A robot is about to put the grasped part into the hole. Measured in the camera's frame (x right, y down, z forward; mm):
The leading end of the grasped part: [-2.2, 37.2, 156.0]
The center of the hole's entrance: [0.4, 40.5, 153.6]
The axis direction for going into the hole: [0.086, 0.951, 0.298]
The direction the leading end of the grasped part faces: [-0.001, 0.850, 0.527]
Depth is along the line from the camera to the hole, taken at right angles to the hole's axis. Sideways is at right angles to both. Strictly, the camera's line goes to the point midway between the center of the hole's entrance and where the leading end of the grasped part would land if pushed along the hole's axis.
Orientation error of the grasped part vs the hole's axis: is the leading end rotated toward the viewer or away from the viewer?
Away
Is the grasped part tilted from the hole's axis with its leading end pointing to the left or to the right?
Left
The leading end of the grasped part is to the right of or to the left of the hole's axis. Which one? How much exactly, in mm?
2.2 mm left
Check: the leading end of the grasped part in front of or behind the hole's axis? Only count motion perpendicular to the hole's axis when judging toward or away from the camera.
Behind
